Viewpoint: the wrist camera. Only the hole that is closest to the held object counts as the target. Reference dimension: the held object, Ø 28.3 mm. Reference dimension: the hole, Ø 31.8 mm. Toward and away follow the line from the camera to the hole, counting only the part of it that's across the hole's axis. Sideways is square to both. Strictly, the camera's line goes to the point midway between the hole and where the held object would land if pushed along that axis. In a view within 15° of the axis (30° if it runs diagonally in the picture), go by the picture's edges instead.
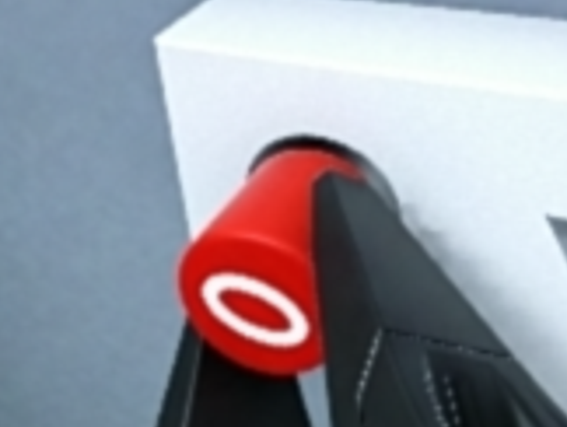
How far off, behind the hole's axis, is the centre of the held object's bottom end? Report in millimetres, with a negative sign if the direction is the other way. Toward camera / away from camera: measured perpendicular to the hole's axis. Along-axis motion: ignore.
-0.4
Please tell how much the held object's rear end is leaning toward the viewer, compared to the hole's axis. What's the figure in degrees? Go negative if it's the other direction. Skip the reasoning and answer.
4
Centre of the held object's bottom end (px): (316, 215)
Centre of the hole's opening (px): (320, 206)
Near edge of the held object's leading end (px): (349, 160)
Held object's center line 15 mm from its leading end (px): (287, 260)
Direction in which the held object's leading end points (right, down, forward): [0.35, -0.50, 0.79]
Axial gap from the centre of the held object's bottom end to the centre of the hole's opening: 3.0 mm
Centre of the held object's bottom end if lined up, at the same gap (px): (315, 215)
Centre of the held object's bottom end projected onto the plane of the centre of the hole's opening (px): (322, 205)
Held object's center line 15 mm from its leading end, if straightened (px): (286, 265)
